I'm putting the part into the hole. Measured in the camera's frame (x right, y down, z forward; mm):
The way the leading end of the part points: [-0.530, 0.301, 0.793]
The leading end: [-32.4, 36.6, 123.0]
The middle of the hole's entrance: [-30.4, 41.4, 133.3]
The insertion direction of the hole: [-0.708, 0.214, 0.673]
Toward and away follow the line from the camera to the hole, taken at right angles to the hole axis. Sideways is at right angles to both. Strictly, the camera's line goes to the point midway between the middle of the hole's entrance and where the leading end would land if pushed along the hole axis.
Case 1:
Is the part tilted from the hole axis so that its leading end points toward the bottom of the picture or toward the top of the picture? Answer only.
Down
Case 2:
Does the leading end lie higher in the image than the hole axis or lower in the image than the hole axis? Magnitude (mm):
2 mm higher
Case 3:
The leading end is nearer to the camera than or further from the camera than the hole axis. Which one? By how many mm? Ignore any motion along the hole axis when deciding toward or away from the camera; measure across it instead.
9 mm nearer
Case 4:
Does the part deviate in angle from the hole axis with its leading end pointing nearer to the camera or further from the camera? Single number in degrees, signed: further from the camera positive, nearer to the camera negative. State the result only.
13
